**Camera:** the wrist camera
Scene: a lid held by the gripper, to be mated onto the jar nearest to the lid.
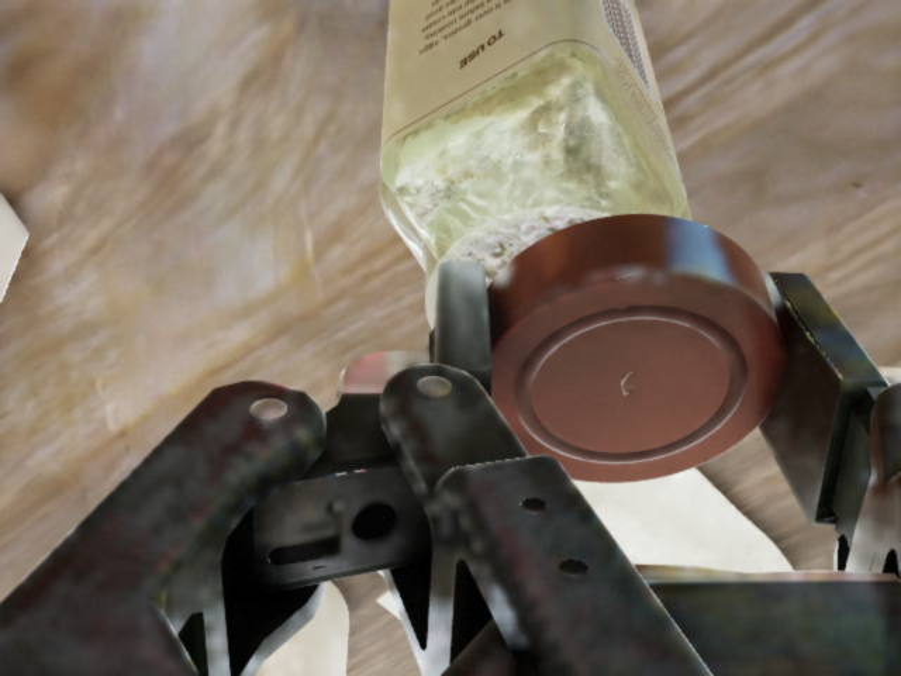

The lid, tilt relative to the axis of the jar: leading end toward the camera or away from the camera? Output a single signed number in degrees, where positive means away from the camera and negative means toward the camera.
0
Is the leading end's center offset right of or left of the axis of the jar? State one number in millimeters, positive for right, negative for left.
10.3
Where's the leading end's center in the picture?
(619, 329)
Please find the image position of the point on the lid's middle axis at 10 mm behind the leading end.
(627, 378)
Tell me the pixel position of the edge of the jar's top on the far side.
(561, 384)
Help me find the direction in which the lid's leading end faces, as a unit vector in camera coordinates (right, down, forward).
[-0.01, -0.71, 0.70]
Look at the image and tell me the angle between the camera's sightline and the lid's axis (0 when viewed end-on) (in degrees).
46°
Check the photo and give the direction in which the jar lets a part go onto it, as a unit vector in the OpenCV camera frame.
[-0.01, -0.71, 0.71]
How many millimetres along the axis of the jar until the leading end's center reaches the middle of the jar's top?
6.7 mm
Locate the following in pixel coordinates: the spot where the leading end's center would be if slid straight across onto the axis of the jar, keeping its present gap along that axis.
(551, 333)
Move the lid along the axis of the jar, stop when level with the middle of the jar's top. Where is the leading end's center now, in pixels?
(614, 299)
